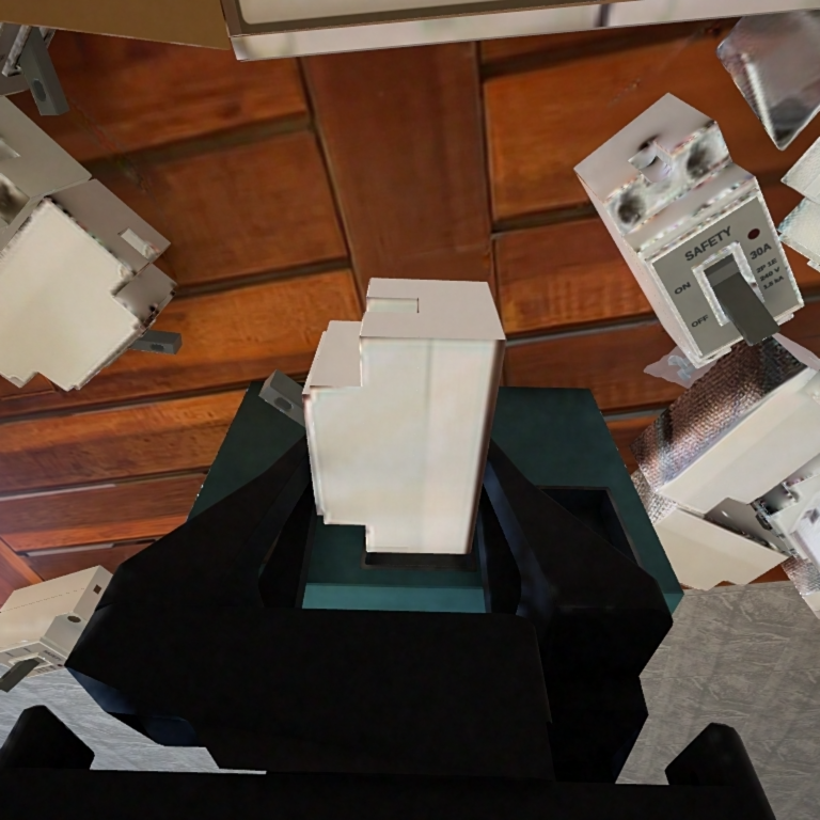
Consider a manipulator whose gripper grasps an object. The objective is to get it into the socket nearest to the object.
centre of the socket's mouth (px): [418, 522]
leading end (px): [418, 513]
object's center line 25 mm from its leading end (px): [421, 462]
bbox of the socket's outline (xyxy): [365, 484, 471, 567]
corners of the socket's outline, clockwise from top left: [373, 484], [464, 486], [471, 567], [365, 564]
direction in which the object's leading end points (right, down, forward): [-0.02, 0.78, 0.63]
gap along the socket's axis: 2 mm
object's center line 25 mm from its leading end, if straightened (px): [420, 460]
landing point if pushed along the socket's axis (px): [418, 517]
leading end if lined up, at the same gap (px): [418, 519]
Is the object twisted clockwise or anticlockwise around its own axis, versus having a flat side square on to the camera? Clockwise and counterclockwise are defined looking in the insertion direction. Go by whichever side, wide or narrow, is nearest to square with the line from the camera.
anticlockwise
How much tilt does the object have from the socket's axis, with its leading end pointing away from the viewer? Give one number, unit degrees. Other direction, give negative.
1
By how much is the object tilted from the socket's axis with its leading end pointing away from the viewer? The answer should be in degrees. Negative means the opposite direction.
1
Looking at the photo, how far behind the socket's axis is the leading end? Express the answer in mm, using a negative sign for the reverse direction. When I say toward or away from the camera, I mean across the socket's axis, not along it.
2
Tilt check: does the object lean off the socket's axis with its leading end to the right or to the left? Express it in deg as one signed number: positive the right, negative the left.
-1
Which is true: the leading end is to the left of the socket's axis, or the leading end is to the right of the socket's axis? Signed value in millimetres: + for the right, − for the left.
0
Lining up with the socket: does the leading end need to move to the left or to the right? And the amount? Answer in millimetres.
0 mm
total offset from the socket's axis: 2 mm
